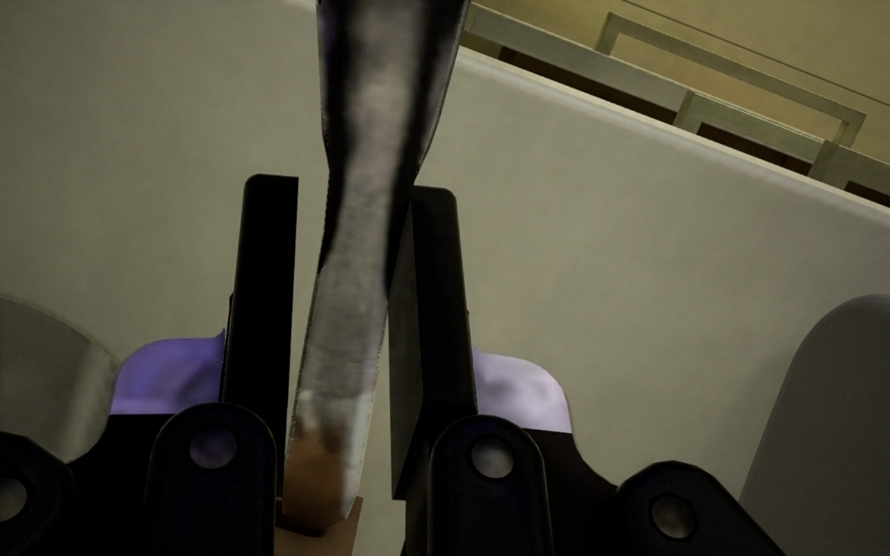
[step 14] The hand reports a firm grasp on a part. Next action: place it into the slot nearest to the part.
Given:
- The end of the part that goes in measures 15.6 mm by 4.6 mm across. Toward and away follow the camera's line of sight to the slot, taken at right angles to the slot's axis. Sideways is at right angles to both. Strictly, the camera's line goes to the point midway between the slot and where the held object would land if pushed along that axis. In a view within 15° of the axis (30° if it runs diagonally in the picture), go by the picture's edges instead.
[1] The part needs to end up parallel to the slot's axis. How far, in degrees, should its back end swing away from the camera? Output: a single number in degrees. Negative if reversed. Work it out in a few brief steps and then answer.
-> Leading end at (313, 523)
50 mm back along its center line: (332, 408)
If it were straight, that would be at (382, 403)
The difference has a component of 25.9 px toward the camera
At about 4.52 px/mm, that's 25.9 / 4.52 = 5.7 mm
Its back end leans asin(5.7 / 50) = 7° that way, so its leading end points away from the camera
Answer: 7

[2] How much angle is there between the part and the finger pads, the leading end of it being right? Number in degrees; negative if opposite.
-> 0

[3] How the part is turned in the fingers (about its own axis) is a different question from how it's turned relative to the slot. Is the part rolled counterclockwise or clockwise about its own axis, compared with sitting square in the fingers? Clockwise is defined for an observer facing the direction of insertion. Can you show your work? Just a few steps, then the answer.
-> Across its leading end, its midline runs from (295, 521) to (331, 524)
Square in the fingers, that would run from (295, 522) to (331, 523)
So it's rolled about 2° clockwise
Answer: clockwise

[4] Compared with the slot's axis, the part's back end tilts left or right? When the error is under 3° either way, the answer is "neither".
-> left

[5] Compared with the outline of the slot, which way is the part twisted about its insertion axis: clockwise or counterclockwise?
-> It's twisted counterclockwise.

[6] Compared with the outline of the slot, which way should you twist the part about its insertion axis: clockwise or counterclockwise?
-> Twist it clockwise.
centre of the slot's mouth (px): (289, 517)
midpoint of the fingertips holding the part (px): (356, 232)
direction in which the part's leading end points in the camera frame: [-0.17, 0.61, 0.77]
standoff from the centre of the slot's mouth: 1.1 mm
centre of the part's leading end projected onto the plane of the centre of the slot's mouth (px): (312, 525)
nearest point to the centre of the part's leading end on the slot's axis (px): (290, 514)
